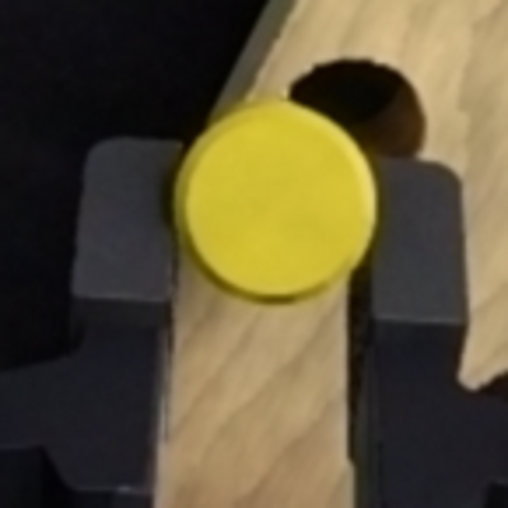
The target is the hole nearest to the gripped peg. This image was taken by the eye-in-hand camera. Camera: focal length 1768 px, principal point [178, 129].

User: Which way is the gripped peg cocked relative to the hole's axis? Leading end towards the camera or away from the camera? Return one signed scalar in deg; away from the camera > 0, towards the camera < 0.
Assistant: +14
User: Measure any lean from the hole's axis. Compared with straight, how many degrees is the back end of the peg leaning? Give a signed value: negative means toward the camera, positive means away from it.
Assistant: -14°
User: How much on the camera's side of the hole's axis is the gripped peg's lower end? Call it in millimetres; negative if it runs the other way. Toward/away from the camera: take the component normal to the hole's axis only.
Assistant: -1.8
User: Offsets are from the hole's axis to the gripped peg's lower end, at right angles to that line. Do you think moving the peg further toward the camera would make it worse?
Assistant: No
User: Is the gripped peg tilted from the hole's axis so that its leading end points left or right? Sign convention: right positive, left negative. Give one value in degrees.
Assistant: -2
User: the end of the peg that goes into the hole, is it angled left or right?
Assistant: left
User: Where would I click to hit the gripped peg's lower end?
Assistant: [265, 170]
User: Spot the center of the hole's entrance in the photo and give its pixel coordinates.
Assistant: [350, 129]
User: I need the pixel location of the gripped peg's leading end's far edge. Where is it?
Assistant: [270, 242]
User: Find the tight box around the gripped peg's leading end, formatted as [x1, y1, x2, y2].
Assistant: [192, 98, 337, 243]
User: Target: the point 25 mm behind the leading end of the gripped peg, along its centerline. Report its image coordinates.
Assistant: [268, 184]
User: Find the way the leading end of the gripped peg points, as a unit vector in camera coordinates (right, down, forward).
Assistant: [0.03, -0.03, 1.00]
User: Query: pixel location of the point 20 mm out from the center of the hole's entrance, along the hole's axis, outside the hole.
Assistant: [358, 183]
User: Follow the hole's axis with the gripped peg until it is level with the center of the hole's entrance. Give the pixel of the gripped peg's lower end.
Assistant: [265, 150]
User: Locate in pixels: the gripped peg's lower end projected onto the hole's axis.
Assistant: [353, 149]
